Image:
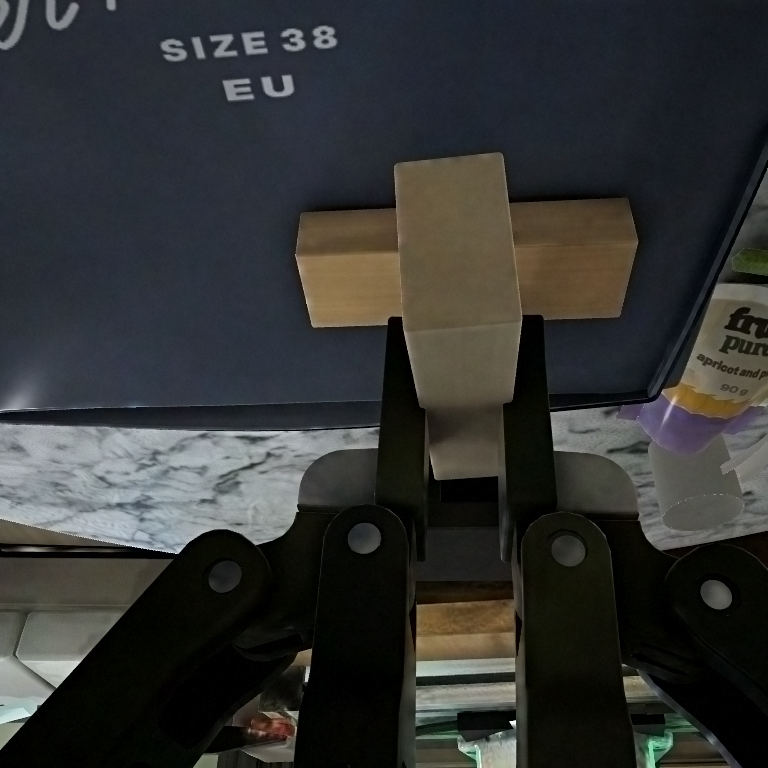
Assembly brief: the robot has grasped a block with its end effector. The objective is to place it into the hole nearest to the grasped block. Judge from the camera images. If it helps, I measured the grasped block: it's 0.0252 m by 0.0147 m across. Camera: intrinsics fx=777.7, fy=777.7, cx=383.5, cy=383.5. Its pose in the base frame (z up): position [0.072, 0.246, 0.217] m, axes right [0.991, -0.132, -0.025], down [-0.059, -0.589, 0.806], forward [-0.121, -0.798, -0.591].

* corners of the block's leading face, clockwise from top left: (427, 371), (493, 366), (504, 476), (434, 481)
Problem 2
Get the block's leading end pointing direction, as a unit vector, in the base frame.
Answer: [-0.02, -0.97, -0.26]
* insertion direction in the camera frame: [0.09, 0.59, 0.80]
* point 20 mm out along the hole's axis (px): (473, 397)
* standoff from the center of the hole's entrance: 6.1 mm
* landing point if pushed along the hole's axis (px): (464, 437)
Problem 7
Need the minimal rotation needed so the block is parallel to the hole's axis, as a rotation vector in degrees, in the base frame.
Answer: [-15, 1, -1]
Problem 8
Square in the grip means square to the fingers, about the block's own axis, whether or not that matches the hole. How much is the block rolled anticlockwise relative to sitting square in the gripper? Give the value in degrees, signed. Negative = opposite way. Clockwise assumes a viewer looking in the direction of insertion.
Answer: 5
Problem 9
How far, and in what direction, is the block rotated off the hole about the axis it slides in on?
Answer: 3 degrees counterclockwise
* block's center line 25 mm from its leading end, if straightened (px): (463, 350)
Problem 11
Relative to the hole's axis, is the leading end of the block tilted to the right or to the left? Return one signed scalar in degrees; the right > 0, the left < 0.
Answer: 0
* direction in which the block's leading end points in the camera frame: [0.11, 0.36, 0.93]
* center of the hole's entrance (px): (473, 449)
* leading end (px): (464, 422)
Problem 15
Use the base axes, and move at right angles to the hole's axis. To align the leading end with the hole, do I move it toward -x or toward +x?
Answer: +x
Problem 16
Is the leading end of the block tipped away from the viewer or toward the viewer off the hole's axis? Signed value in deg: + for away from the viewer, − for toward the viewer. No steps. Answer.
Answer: 15
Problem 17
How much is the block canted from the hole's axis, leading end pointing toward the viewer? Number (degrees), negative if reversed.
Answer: -15
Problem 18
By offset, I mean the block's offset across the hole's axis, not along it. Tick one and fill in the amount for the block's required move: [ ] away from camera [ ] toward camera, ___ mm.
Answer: Toward camera, 3.1 mm
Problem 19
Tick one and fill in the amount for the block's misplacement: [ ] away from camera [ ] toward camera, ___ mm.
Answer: Away from camera, 3.1 mm
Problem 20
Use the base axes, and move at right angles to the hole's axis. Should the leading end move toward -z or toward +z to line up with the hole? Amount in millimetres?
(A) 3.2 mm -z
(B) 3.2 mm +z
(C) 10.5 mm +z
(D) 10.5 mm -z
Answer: B
